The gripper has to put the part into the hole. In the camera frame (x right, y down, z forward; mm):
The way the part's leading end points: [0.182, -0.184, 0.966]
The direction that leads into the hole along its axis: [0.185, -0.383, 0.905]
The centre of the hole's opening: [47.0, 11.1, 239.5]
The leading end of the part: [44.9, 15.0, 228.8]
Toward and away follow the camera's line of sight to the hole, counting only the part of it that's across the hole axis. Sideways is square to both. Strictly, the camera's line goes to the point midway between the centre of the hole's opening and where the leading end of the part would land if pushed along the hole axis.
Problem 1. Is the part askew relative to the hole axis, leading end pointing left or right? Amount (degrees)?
Left, 0.6°

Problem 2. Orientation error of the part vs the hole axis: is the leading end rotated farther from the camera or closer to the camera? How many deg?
Farther, 11.9°

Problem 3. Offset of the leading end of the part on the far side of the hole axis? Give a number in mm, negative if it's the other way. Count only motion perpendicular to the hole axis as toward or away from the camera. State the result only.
-0.5
